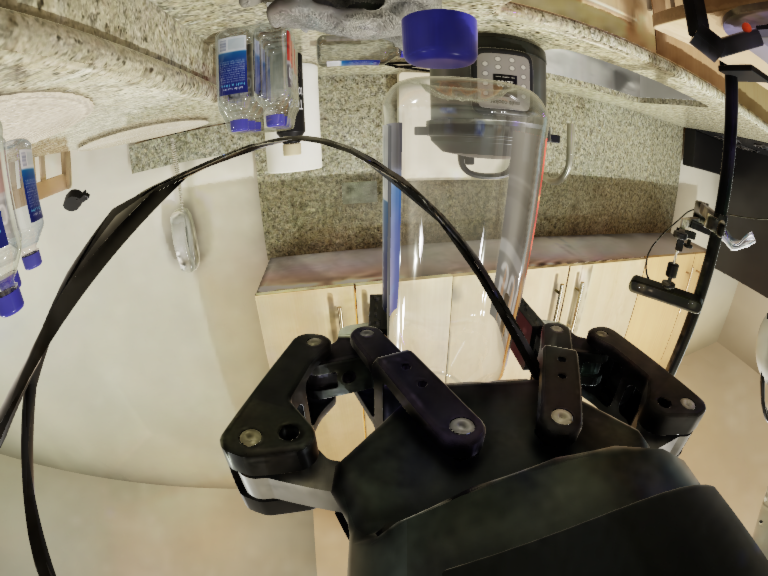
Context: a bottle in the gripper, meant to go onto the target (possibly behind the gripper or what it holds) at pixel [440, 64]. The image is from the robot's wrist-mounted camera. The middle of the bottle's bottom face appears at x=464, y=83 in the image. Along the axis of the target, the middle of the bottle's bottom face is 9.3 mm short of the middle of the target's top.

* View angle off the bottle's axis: 84.5°
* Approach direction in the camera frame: [-0.03, -0.91, -0.42]
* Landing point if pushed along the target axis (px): x=463, y=61

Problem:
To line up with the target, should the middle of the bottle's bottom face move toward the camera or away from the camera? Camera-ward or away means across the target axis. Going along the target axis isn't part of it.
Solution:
Away

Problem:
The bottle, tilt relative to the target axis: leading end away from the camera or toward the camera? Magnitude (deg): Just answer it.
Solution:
Toward, 3.5°

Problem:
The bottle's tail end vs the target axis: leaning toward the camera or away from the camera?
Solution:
Away

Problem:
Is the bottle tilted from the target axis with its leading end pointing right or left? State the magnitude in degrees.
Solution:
Right, 2.5°

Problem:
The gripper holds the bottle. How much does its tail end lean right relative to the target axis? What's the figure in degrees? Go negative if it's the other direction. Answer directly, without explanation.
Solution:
-2.5

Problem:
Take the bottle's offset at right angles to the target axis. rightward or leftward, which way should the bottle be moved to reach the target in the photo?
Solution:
leftward

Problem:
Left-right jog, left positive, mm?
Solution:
9.2 mm
